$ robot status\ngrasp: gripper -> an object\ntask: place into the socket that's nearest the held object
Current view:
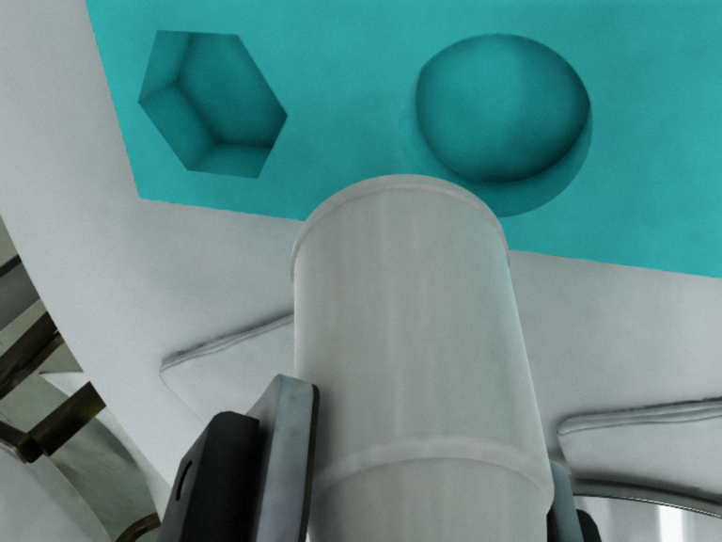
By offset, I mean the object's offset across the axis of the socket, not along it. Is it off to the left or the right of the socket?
left

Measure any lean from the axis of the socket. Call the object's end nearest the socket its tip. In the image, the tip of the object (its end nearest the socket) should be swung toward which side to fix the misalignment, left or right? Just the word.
right

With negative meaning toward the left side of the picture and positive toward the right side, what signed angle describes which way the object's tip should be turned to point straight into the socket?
+18°

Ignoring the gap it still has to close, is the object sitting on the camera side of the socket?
No
